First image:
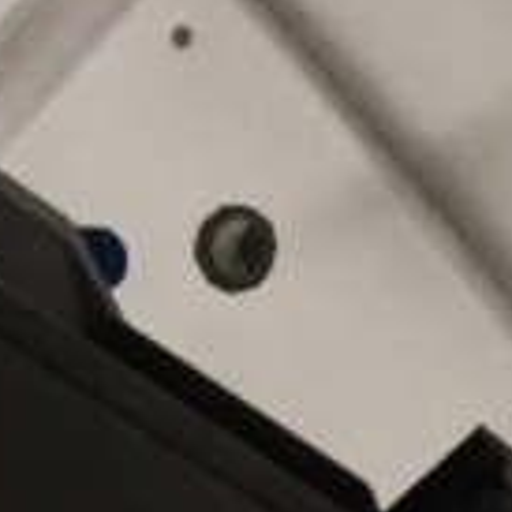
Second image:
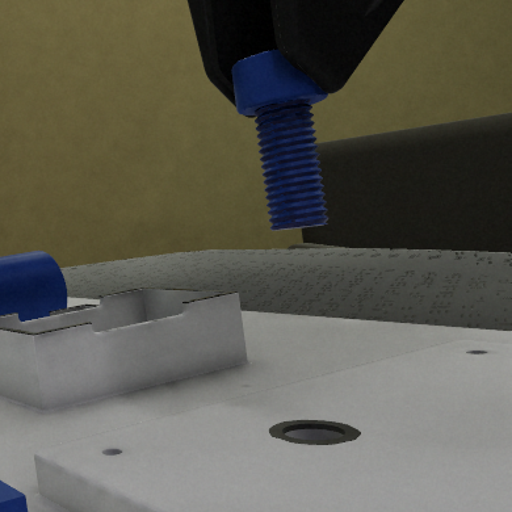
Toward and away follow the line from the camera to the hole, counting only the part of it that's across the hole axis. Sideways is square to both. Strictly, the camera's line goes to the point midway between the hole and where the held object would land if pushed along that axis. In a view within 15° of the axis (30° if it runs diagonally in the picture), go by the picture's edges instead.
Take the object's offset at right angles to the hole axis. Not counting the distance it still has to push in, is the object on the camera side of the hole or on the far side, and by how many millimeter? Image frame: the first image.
On the far side, 1.5 mm.

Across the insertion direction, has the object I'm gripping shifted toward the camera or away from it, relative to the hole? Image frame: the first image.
It has shifted away from the camera.

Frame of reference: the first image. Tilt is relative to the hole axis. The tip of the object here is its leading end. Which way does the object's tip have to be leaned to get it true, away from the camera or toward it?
Toward

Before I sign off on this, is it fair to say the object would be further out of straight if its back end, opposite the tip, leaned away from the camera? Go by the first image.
No

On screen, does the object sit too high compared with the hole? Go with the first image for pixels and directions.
No
